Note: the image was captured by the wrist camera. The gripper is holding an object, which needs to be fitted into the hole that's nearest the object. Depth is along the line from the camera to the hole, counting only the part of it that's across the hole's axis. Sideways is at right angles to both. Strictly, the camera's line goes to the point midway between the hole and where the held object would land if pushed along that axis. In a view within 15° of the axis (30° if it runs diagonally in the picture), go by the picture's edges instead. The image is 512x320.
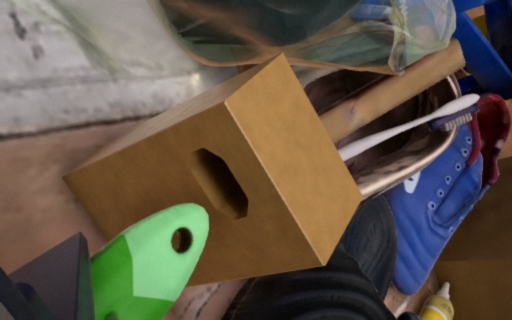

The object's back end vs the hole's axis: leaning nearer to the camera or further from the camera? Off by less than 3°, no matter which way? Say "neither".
Further

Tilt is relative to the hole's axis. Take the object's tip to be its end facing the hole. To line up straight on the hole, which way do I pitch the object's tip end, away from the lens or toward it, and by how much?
Away from the lens, 6.7°

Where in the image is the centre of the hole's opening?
(219, 184)

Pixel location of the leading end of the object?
(202, 210)

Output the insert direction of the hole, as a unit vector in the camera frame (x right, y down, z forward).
[0.46, -0.50, 0.74]

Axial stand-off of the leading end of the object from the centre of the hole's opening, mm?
14.1 mm

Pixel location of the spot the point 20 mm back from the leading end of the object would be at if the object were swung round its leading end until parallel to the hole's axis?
(167, 248)

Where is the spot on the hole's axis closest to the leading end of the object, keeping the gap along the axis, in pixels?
(197, 207)

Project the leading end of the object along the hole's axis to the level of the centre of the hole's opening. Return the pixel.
(223, 187)
